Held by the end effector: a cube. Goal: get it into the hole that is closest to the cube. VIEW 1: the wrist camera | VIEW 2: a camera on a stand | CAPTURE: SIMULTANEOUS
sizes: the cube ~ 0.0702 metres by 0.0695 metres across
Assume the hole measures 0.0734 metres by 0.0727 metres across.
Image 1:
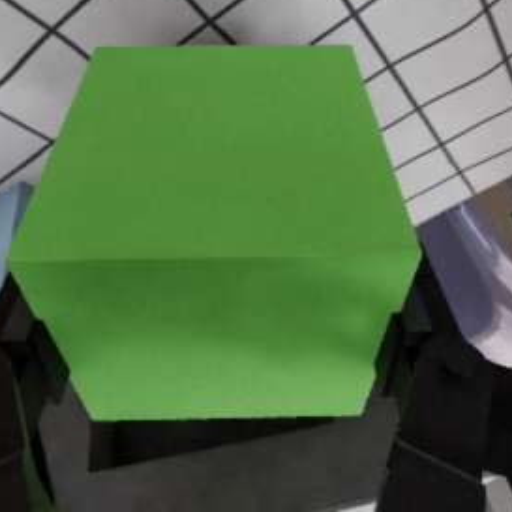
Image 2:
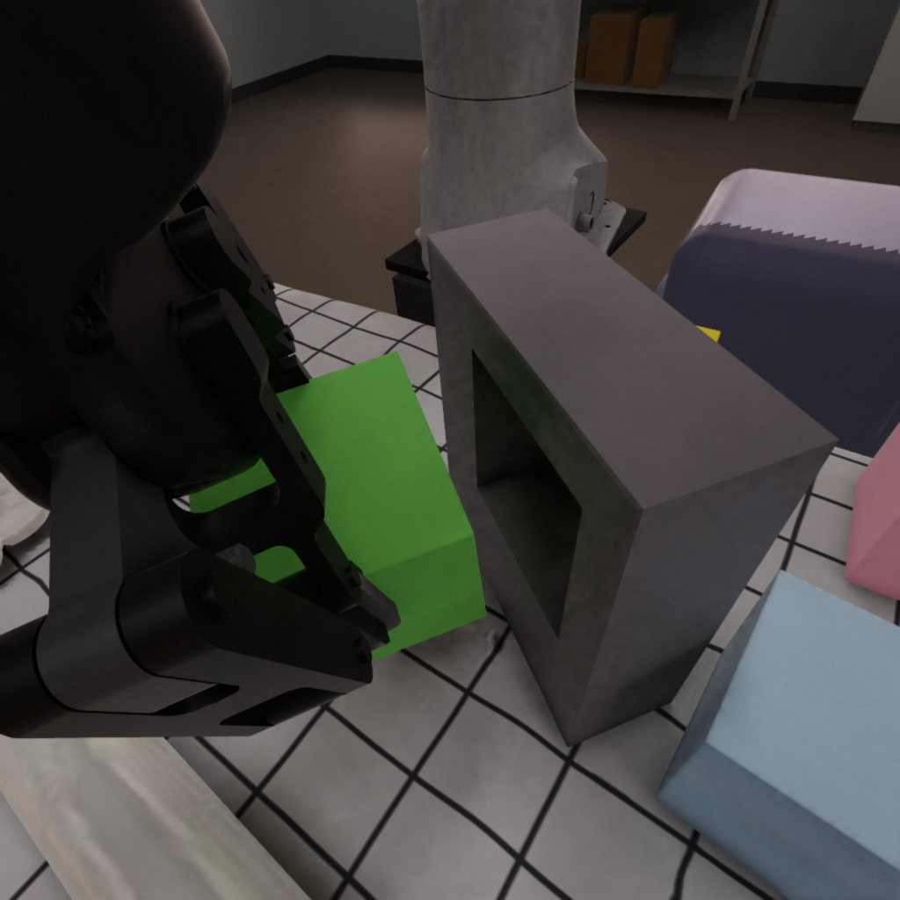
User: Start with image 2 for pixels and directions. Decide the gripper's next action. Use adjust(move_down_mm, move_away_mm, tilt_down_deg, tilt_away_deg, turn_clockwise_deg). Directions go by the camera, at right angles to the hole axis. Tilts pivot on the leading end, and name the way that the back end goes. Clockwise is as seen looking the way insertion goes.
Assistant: adjust(9.2, -5.0, -2, -6, -9)
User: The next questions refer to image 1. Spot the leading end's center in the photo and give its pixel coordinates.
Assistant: (229, 298)
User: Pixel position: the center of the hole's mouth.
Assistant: (202, 327)
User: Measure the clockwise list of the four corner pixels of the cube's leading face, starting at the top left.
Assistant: (134, 214), (326, 211), (361, 416), (91, 422)
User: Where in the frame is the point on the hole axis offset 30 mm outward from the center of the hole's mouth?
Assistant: (193, 286)
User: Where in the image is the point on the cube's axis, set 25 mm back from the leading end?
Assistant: (226, 250)
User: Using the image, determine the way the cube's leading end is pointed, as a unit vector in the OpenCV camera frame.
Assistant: [0.00, 0.76, 0.65]
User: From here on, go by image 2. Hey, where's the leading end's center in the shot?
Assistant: (444, 489)
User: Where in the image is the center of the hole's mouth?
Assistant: (515, 495)
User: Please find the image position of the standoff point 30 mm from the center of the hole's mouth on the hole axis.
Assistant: (431, 523)
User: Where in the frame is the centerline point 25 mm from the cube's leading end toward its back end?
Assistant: (374, 515)
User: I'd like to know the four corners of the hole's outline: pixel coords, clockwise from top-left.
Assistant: (471, 347), (582, 508), (558, 639), (477, 487)
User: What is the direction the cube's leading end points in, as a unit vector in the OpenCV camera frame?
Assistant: [0.94, -0.33, 0.10]
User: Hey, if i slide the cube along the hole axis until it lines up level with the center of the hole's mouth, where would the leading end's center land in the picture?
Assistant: (503, 470)
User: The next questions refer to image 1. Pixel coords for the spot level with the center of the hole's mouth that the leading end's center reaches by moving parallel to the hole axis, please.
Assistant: (232, 326)
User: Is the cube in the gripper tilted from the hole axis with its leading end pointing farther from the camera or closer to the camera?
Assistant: Closer
